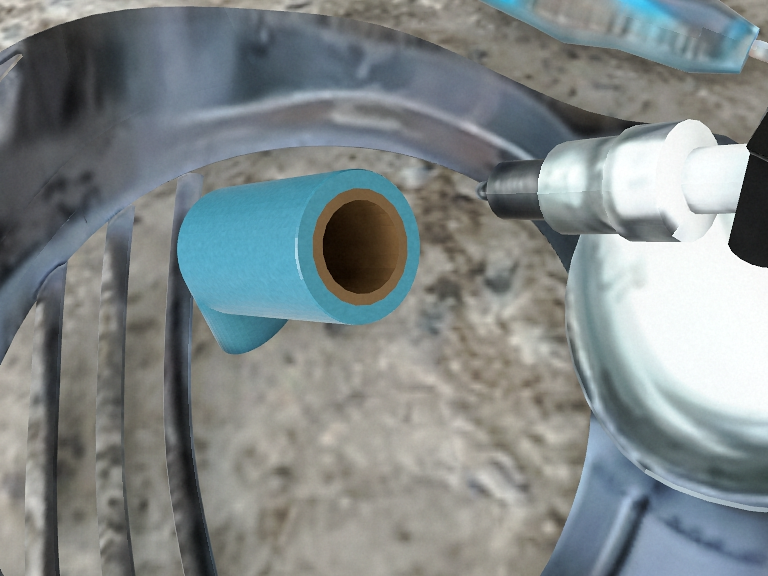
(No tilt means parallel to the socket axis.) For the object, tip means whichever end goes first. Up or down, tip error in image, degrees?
Up 2°
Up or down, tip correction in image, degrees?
Down 2°
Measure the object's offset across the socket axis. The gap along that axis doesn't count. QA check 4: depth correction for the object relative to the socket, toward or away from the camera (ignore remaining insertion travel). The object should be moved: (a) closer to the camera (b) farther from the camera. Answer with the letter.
a
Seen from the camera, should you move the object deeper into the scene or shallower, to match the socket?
Shallower
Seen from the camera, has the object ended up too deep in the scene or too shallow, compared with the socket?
Too deep
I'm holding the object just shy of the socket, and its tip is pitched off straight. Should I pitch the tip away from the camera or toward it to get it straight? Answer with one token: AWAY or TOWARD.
AWAY
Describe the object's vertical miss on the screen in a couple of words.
Too far up
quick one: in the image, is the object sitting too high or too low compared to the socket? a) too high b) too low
a
